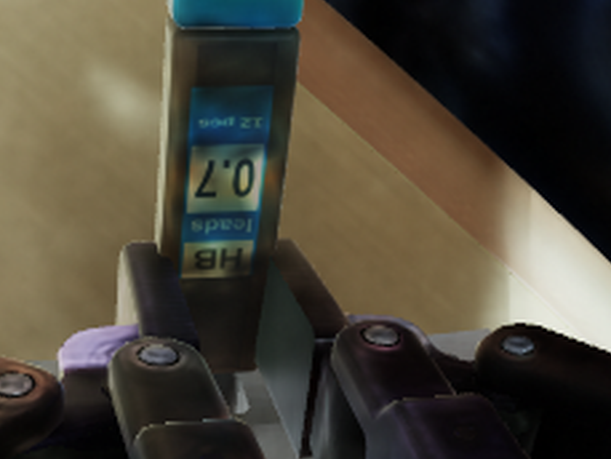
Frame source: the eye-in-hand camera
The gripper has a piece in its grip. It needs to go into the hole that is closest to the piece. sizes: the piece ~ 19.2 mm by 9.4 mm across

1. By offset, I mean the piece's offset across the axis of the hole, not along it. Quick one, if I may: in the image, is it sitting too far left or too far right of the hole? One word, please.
right
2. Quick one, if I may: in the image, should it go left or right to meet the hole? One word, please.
left
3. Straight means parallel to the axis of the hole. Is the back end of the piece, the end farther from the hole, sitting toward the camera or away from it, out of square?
Toward the camera
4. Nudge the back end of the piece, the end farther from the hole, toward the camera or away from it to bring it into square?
Away from it
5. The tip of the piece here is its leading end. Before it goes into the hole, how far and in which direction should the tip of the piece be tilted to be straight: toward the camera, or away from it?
8° toward the camera
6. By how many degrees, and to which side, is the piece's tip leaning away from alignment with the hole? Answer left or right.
3 degrees, left
